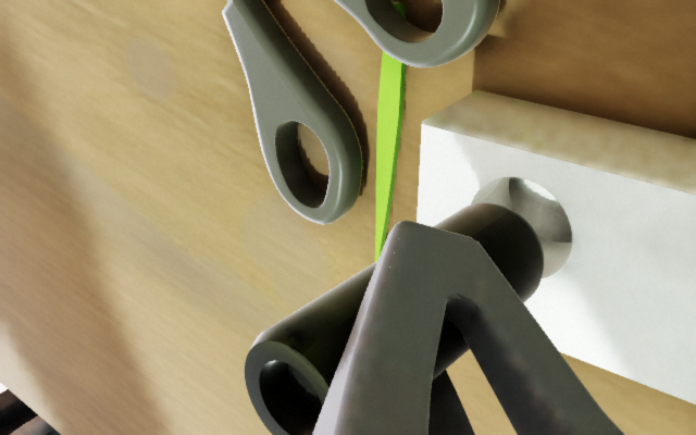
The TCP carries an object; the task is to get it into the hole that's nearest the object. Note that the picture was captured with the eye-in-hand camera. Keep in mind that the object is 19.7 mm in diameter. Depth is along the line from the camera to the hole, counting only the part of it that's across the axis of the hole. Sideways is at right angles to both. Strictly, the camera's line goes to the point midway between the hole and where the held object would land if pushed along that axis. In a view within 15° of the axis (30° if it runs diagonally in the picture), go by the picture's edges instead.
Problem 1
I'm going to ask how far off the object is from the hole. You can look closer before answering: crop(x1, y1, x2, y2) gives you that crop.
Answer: crop(240, 5, 670, 435)
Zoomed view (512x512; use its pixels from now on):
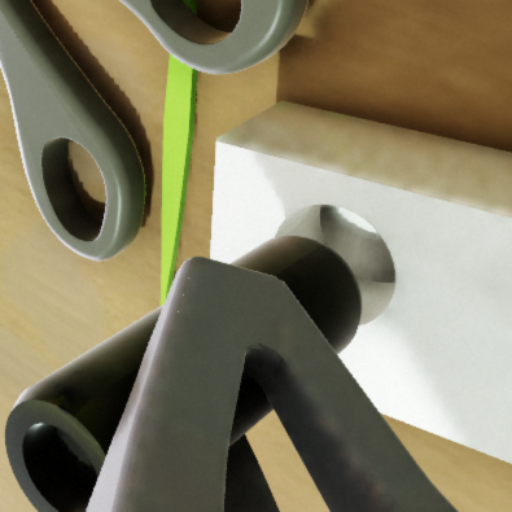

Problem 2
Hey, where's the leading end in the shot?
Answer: [307, 292]

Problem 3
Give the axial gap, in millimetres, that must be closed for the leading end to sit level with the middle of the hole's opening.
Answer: 11.3 mm

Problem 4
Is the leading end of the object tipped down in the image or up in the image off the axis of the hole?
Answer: down

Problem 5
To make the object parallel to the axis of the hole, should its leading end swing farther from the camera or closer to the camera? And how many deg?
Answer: farther, 1°

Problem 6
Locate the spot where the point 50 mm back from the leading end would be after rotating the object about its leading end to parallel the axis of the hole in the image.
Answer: [108, 473]

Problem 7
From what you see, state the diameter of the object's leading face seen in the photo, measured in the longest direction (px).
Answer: 129 px

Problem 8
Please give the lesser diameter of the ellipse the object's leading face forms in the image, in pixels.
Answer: 100 px

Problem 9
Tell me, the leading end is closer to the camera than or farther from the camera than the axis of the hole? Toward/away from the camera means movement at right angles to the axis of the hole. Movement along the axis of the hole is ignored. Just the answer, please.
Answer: closer

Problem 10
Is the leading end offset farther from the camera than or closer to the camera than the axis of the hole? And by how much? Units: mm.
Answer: closer, 1.6 mm

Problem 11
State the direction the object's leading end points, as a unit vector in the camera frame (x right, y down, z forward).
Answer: [0.64, -0.34, 0.69]

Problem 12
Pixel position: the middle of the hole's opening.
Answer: [331, 267]

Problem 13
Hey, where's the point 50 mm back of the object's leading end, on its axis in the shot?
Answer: [85, 453]

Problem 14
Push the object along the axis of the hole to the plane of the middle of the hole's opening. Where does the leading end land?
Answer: [339, 263]

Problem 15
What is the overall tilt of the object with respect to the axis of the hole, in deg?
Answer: 4°
